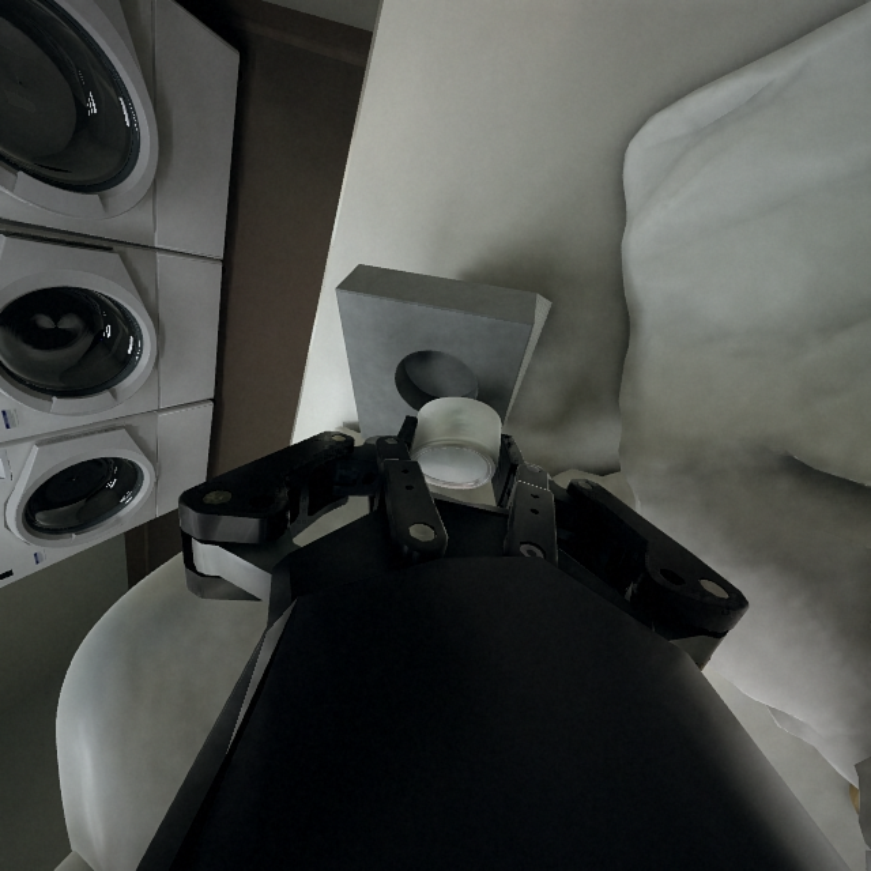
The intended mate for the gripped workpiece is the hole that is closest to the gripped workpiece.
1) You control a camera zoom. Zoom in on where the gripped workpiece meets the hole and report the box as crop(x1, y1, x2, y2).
crop(350, 280, 570, 500)
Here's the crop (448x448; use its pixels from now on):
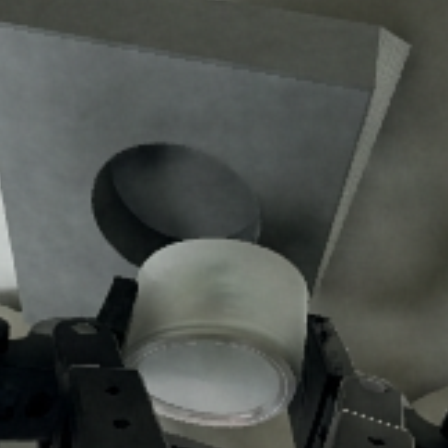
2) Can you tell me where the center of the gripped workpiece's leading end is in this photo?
(220, 296)
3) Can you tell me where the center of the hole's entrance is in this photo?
(174, 218)
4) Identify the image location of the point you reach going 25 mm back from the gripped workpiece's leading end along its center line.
(211, 379)
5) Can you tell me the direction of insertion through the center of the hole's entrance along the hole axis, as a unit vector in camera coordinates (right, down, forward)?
[0.24, -0.73, 0.64]
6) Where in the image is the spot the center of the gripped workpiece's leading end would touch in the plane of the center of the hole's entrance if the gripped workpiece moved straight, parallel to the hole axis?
(230, 260)
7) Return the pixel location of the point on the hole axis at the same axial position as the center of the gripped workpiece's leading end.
(161, 253)
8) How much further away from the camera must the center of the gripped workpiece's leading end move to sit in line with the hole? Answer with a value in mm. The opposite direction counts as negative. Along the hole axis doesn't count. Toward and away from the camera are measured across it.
-8
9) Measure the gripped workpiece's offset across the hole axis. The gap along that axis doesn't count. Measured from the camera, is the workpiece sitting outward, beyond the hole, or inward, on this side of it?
Outward
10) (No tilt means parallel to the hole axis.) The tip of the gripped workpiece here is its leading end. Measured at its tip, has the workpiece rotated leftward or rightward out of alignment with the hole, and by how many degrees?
Leftward, 7°
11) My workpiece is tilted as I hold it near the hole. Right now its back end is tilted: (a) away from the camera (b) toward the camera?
a
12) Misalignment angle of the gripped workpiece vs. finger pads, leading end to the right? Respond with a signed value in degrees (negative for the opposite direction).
0
